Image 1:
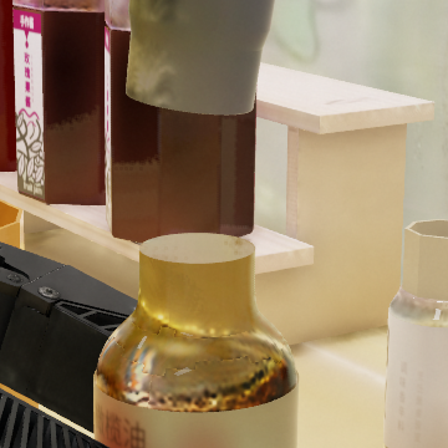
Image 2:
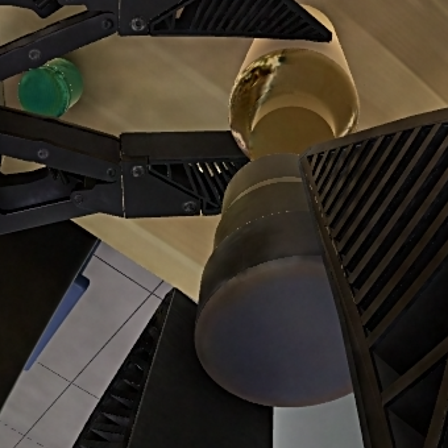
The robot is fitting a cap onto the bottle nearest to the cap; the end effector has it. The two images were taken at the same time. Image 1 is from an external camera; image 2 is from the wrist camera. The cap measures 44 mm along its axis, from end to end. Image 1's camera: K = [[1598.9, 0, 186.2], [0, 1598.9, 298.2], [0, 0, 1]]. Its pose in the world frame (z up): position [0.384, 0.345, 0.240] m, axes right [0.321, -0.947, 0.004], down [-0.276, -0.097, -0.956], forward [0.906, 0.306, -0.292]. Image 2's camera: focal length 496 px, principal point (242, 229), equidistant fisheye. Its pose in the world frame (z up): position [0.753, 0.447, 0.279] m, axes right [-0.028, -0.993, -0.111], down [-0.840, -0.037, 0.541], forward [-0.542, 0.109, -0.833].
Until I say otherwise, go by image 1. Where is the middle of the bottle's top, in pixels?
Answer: (197, 247)
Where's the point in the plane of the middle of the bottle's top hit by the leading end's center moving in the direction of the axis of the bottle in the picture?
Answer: (188, 247)
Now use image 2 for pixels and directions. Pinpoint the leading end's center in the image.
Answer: (281, 206)
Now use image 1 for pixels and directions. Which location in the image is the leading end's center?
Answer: (189, 101)
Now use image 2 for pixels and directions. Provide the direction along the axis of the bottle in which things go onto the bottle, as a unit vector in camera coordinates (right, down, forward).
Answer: [0.11, -0.54, 0.83]
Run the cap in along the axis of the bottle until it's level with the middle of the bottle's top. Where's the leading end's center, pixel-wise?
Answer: (286, 150)
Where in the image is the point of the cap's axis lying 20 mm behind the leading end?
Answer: (288, 254)
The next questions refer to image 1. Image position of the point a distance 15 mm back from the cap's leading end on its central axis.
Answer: (198, 29)
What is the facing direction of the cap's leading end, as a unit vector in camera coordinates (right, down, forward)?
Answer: [-0.13, 0.95, 0.29]
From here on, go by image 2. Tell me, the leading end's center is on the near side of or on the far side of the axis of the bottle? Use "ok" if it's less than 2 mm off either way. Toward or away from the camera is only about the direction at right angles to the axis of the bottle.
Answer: ok
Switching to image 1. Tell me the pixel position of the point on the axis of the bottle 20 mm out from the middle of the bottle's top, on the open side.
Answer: (198, 155)
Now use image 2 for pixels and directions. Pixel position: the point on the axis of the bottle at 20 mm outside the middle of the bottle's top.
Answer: (290, 180)
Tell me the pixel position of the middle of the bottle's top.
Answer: (292, 148)
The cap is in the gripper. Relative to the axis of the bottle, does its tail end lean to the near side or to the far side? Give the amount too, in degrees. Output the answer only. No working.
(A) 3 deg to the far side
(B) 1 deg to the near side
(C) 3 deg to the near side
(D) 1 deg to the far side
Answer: C
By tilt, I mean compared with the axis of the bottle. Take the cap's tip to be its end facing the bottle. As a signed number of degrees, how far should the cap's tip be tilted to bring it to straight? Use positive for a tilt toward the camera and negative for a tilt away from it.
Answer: +3°
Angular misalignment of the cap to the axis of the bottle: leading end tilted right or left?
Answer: left
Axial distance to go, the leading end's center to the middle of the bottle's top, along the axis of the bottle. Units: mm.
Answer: 31.5 mm
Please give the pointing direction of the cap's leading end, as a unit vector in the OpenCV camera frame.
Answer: [-0.01, -0.51, 0.86]
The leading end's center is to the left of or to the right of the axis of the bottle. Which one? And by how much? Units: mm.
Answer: 1.7 mm left
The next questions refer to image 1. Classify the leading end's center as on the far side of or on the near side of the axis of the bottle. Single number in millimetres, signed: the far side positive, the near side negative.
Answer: -0.2
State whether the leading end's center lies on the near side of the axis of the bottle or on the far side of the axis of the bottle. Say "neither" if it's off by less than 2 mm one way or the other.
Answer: neither
